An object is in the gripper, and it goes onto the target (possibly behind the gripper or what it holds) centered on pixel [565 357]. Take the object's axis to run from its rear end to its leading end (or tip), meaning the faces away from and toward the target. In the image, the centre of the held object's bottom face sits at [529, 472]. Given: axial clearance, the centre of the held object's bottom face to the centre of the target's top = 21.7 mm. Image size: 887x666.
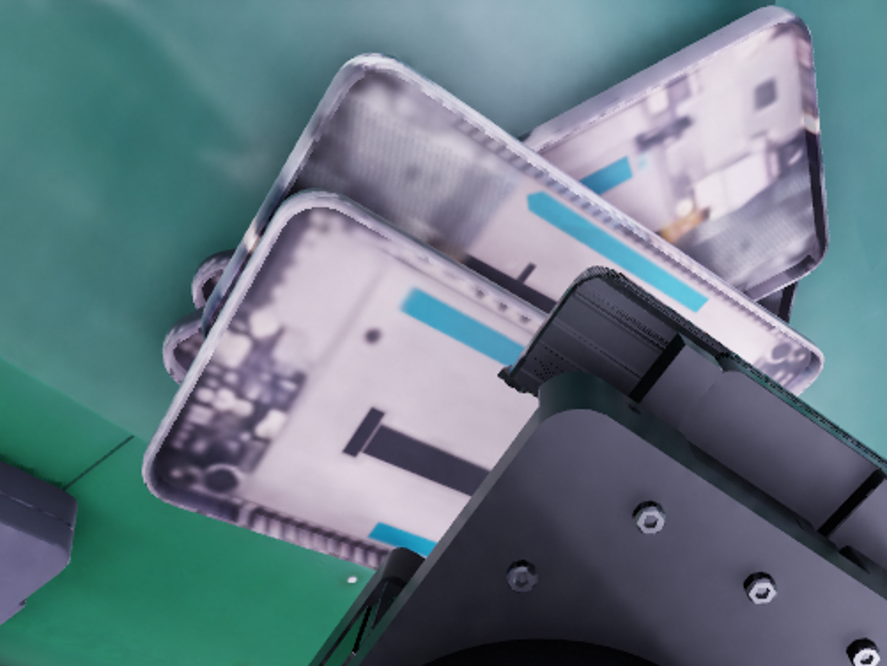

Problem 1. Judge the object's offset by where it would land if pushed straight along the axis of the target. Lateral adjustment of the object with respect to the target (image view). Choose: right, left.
Right
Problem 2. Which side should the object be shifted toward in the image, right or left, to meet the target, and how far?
Right, 21.2 mm
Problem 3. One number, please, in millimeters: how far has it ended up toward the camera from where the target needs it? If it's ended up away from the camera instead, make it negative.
-10.5 mm
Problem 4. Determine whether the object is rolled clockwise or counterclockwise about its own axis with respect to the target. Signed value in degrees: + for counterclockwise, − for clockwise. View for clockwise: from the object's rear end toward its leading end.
0
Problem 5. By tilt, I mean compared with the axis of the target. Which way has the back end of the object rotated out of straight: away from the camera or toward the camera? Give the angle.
Toward the camera, 10°
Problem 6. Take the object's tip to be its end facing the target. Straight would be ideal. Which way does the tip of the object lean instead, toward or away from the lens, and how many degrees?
Away from the lens, 10°
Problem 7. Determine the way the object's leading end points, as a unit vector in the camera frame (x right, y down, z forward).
[-0.26, -0.54, 0.80]
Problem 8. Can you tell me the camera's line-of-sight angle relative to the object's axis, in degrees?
40 deg
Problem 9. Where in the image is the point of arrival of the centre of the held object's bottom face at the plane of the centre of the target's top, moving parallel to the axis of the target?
[506, 416]
